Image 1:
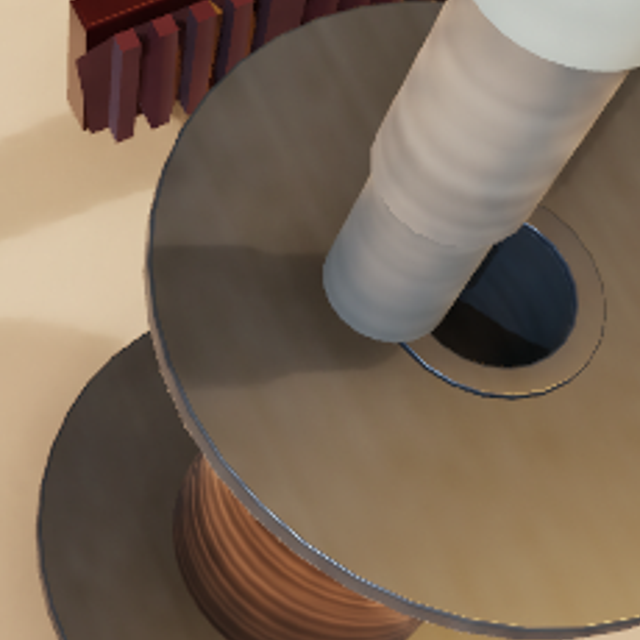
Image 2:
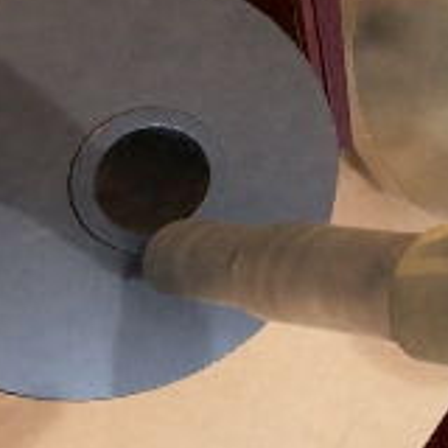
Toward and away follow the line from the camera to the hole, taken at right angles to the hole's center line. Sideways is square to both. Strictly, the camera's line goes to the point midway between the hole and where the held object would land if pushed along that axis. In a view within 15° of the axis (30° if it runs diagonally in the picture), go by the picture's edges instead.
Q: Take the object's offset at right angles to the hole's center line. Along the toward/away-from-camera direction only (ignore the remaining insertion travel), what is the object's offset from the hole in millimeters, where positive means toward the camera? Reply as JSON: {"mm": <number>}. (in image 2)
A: {"mm": -3.4}
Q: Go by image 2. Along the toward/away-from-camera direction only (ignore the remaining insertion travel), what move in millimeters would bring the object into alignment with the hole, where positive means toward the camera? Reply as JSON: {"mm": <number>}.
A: {"mm": 3.4}
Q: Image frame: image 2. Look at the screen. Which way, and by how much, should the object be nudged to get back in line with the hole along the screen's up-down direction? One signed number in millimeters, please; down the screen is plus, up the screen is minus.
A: -9.6 mm
